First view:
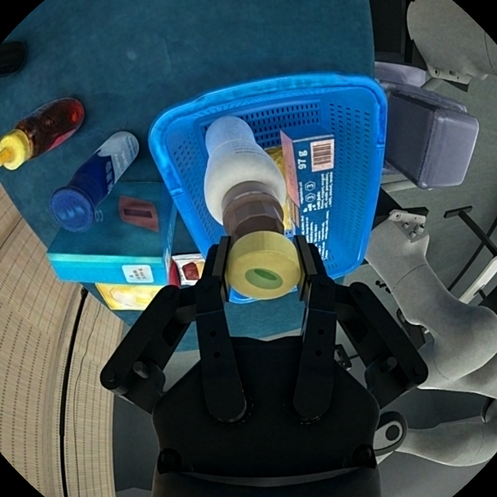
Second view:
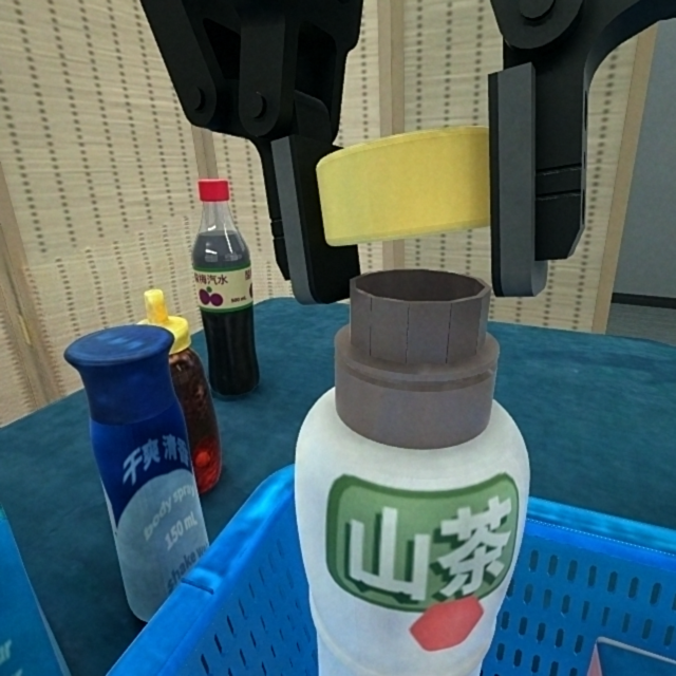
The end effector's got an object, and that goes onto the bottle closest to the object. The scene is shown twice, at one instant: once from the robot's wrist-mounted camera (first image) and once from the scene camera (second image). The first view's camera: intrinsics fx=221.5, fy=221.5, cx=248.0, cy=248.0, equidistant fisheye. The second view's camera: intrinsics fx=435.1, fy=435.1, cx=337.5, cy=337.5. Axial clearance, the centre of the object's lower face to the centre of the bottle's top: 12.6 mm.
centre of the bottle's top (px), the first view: (258, 235)
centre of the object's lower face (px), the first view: (263, 256)
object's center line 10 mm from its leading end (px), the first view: (263, 268)
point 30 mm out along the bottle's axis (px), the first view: (268, 273)
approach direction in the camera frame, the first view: [-0.16, -0.70, 0.70]
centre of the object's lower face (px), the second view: (414, 234)
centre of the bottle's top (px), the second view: (418, 283)
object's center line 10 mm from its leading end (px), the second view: (410, 188)
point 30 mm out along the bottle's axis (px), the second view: (425, 151)
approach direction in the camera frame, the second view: [0.01, 0.93, 0.37]
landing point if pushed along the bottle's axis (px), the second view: (411, 289)
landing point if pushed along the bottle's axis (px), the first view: (259, 242)
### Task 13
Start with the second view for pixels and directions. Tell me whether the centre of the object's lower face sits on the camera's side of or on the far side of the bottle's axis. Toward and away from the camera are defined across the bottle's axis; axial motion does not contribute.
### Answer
camera's side
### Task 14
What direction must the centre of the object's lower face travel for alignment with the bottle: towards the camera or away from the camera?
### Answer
away
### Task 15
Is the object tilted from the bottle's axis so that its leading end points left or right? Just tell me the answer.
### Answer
right
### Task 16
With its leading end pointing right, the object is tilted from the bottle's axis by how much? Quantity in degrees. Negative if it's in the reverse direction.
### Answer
8
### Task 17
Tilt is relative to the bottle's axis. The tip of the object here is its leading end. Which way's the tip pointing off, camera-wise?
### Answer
Toward the camera.
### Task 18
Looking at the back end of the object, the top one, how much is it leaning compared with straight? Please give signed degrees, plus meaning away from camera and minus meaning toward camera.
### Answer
+7°
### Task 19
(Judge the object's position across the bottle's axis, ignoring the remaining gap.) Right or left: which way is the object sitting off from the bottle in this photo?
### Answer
left
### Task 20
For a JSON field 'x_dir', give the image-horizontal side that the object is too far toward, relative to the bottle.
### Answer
left
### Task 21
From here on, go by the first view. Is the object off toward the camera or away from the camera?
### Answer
away from the camera
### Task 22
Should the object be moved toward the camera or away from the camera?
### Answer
toward the camera
